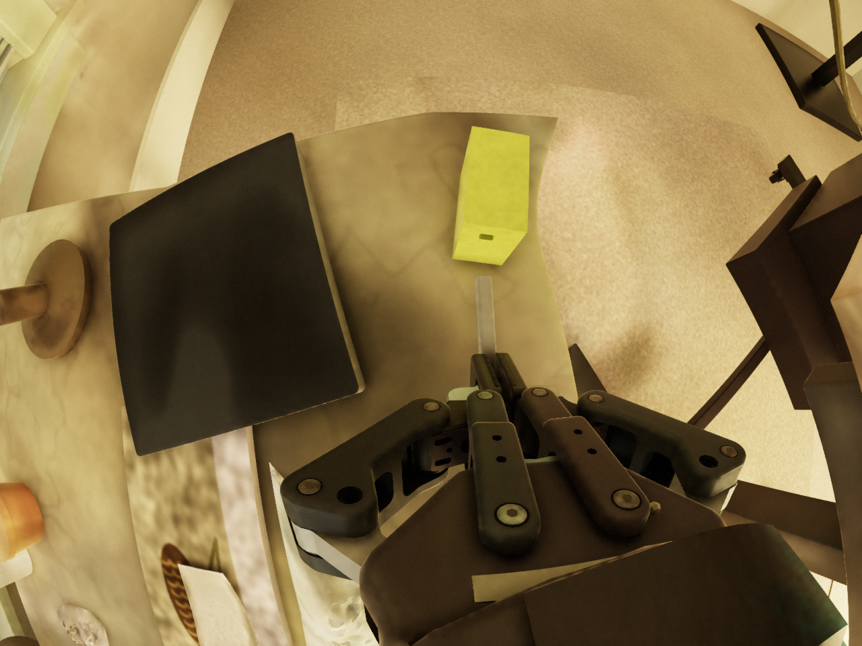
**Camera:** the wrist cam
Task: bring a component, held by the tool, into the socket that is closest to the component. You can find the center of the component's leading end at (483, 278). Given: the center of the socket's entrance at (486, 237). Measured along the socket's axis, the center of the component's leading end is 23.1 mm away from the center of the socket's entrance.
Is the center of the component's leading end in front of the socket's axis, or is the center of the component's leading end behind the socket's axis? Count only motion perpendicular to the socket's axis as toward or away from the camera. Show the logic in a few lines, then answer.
Leading end at (483, 278), socket at (486, 237)
Gap along the axis ≈ 23.1 mm
Pushed straight in, it lands at (486, 233)
Its miss has a component of 3.2 px toward the viewer
Scale that way ≈ 0.72 px/mm
Offset = 3.2 / 0.72 = 4.4 mm
So: in front
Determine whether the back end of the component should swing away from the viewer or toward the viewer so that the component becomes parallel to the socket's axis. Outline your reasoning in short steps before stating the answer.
If it were straight, the component would be seen about 75° from end-on
It's seen about 66° from end-on
Its back end leans 75 - 66 = 9° toward the viewer, so its leading end points away from the viewer
So: away
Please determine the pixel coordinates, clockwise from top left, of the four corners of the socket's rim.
(480, 233), (495, 235), (492, 240), (477, 238)
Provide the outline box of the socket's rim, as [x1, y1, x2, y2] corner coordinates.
[477, 233, 495, 240]
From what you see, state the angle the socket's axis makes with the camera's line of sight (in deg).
69°
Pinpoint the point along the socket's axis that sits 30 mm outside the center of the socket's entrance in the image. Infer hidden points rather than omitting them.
(481, 294)
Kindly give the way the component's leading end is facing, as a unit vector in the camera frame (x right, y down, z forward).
[-0.01, -0.95, 0.30]
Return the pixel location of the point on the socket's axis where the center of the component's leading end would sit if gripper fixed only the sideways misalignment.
(482, 281)
